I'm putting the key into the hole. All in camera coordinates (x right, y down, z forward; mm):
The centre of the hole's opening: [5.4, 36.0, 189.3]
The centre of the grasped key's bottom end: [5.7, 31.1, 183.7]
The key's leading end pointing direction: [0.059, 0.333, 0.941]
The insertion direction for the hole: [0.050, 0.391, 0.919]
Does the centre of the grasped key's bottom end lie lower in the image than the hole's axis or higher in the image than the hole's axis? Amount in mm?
higher, 2.4 mm
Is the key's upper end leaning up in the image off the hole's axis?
no
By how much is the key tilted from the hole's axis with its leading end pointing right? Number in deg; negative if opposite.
1
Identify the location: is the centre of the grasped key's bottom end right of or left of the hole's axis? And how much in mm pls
right, 0.6 mm
